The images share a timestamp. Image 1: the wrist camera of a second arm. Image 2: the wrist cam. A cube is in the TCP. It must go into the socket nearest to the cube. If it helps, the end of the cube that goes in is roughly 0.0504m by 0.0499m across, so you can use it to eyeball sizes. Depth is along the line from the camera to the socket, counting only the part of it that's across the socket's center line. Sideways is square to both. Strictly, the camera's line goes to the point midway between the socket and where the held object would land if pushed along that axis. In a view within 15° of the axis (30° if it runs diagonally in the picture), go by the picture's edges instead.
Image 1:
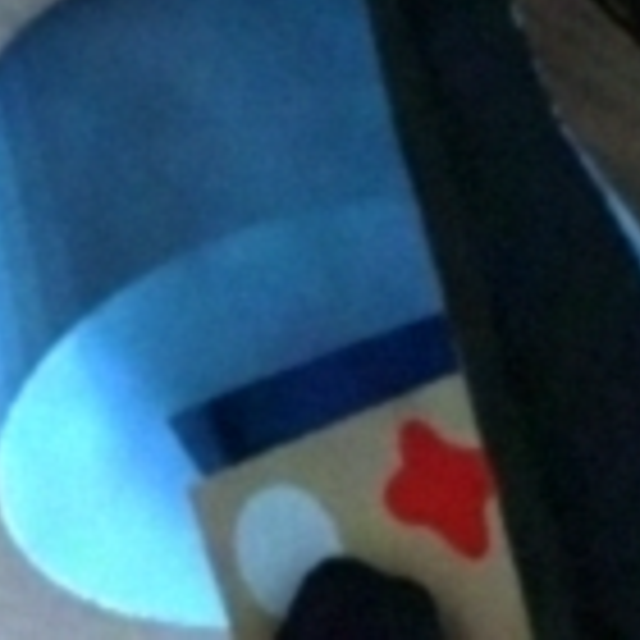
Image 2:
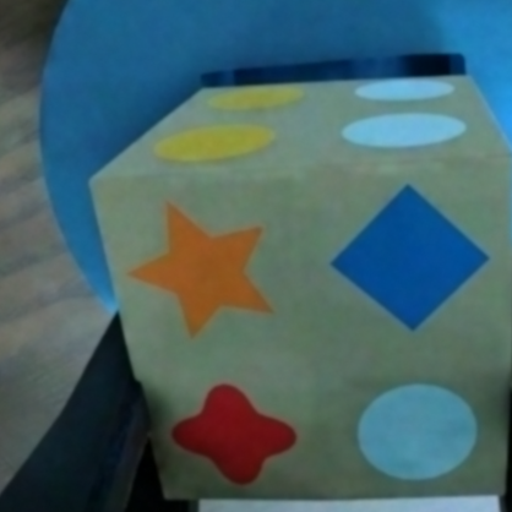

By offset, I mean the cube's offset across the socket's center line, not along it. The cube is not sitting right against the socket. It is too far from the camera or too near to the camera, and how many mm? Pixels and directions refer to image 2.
Too far from the camera, by 0.9 mm.
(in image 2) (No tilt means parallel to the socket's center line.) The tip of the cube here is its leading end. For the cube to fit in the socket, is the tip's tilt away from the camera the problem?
Yes
